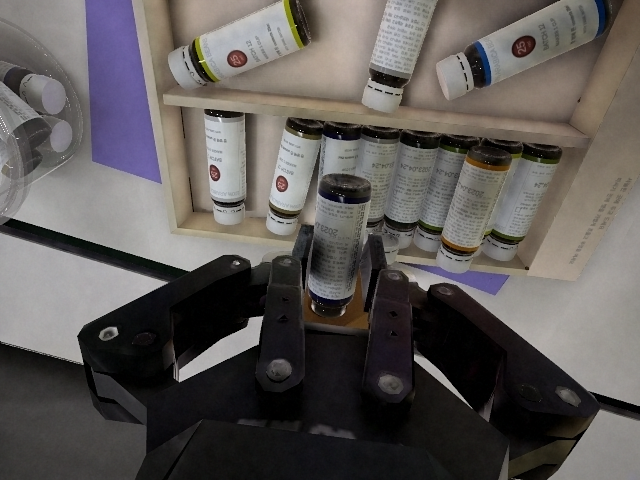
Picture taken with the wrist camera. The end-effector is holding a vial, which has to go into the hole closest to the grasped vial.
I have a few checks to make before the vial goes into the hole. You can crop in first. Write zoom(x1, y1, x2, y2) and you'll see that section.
zoom(160, 150, 480, 470)
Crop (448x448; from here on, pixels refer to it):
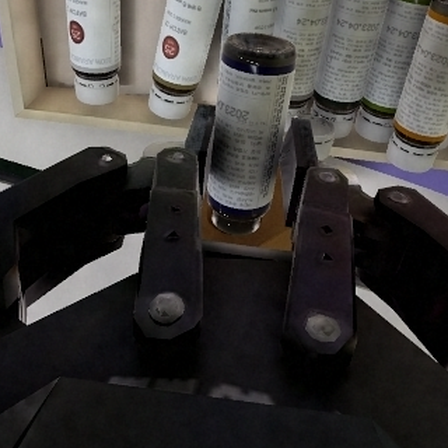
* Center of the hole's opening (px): (234, 214)
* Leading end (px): (236, 219)
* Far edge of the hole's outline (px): (236, 196)
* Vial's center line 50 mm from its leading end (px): (252, 100)
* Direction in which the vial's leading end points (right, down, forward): [-0.10, 0.89, 0.45]
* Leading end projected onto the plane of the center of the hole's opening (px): (231, 254)

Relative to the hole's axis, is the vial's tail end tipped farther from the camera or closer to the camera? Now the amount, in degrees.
Farther, 5°

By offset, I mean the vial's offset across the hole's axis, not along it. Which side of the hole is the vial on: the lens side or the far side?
the lens side

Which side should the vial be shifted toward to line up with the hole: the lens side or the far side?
the far side
